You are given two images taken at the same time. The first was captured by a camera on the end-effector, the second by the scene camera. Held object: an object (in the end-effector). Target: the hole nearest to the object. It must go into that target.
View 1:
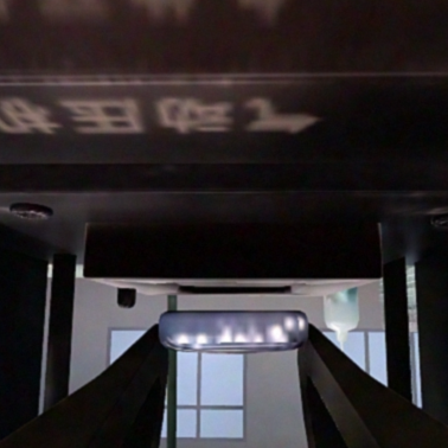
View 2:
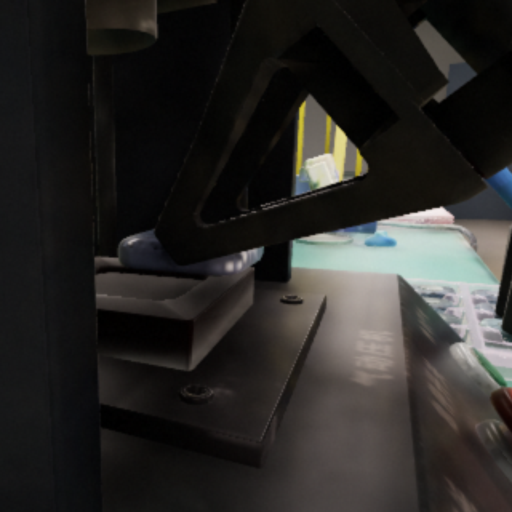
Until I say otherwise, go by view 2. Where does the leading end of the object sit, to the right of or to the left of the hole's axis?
right
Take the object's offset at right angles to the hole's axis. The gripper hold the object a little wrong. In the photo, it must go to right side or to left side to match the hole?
Left side
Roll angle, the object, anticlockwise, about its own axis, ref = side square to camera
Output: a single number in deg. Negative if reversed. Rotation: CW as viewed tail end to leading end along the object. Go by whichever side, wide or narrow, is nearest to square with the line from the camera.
-22
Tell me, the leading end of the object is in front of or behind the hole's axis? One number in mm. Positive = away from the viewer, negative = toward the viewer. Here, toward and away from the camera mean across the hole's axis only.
-8.9
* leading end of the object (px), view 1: (232, 311)
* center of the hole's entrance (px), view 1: (234, 289)
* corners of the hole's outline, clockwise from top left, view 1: (151, 282), (314, 283), (292, 294), (178, 293)
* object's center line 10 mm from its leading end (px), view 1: (232, 346)
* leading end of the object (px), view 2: (190, 262)
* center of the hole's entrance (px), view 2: (130, 279)
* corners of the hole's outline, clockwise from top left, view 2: (39, 287), (102, 263), (215, 272), (171, 302)
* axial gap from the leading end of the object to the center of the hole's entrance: 8.4 mm
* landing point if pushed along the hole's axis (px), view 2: (190, 285)
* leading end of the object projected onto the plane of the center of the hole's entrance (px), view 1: (232, 283)
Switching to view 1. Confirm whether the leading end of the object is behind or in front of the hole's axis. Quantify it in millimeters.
in front, 23.6 mm
